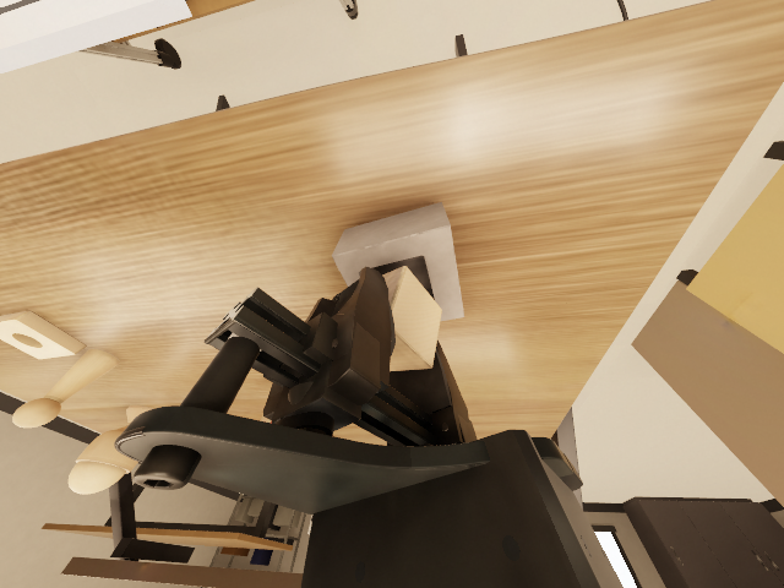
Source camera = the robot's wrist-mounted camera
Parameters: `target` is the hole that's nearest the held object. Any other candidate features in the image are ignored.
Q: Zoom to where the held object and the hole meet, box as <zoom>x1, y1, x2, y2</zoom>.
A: <zoom>310, 230, 480, 400</zoom>
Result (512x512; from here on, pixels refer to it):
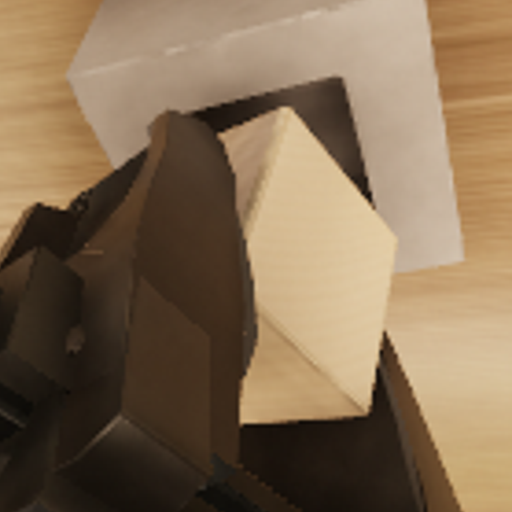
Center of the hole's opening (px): [267, 182]
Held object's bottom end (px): [268, 201]
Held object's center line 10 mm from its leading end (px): [252, 251]
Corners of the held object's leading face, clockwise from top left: [139, 163], [289, 102], [401, 241], [254, 275]
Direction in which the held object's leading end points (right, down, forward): [0.26, -0.73, 0.63]
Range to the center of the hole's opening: 11.4 cm
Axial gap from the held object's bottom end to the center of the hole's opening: 4.5 mm
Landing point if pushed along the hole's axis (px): [269, 184]
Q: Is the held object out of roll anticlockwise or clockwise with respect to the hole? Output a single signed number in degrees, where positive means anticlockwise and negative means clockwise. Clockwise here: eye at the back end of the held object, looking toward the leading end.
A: 20
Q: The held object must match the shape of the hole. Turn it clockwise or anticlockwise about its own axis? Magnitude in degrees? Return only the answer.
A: Clockwise, 20°
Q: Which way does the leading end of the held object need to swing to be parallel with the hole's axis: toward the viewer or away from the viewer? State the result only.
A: Away
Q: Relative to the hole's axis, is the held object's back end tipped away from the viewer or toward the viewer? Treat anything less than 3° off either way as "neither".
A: Away
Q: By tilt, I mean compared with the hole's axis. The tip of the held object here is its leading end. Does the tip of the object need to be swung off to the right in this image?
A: No.
